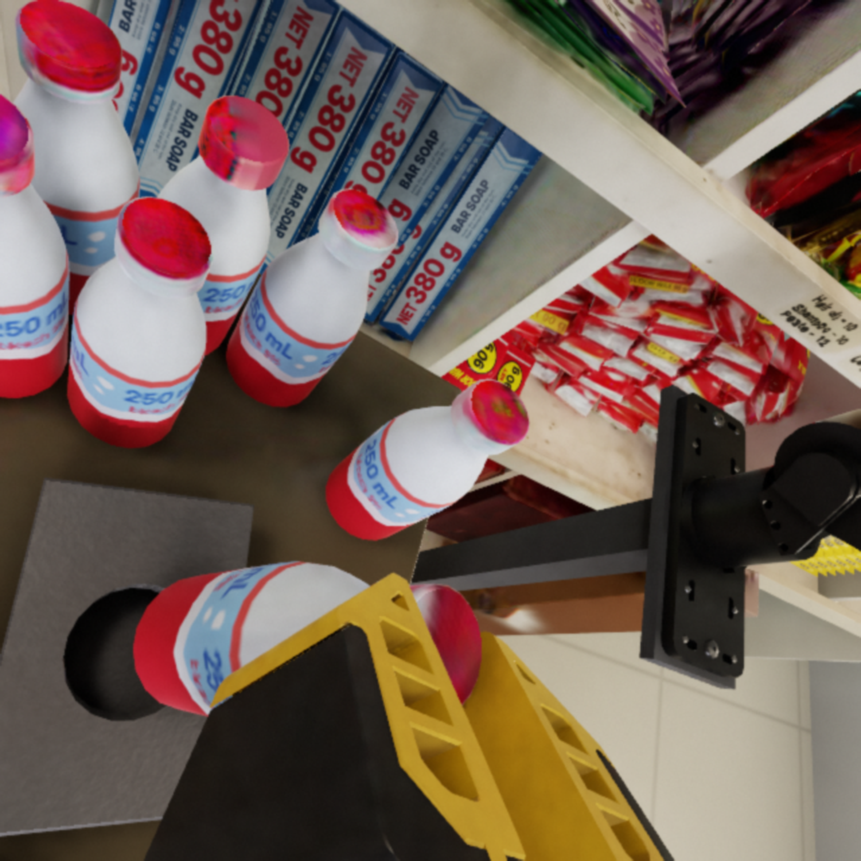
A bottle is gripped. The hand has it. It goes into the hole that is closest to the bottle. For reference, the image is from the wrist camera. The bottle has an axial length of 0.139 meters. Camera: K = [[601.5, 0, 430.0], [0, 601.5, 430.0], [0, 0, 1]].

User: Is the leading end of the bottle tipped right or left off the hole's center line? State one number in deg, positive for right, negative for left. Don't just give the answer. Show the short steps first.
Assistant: Leading end at (192, 640)
50 mm back along its center line: (253, 642)
If it were straight, that would be at (219, 642)
The difference has a component of 35.5 px right
At about 3.22 px/mm, that's 35.5 / 3.22 = 11.0 mm
Its back end leans asin(11.0 / 50) = 13° that way, so its leading end points left
Answer: -13

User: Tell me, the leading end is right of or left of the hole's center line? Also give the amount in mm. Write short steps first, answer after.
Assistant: Leading end at (192, 640), hole at (135, 650)
Gap along the axis ≈ 5.5 mm
Pushed straight in, it lands at (190, 640)
Its miss has a component of 53.5 px right
Scale that way ≈ 2.83 px/mm
Offset = 53.5 / 2.83 = 18.9 mm
Answer: 18.9 mm right

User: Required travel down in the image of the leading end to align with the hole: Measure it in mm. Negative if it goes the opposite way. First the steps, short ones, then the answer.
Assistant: Leading end at (192, 640), hole at (135, 650)
Gap along the axis ≈ 5.5 mm
Pushed straight in, it lands at (190, 640)
Its miss has a component of 9.6 px up in the image
Scale that way ≈ 2.82 px/mm
Offset = 9.6 / 2.82 = 3.4 mm
Answer: +3.4
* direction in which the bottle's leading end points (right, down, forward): [-0.67, 0.23, 0.70]
